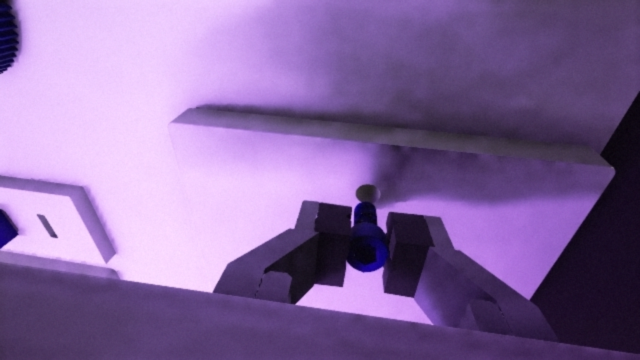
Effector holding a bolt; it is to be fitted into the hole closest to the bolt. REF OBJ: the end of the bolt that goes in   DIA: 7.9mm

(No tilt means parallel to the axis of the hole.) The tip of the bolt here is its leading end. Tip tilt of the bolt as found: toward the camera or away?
As found, the tip is tilted 14° away from the camera.
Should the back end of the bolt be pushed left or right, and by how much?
Left, 2°
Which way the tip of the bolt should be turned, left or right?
It should be turned to the right.
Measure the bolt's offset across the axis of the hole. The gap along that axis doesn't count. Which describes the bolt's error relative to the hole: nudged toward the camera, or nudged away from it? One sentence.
It's nudged away from the camera.
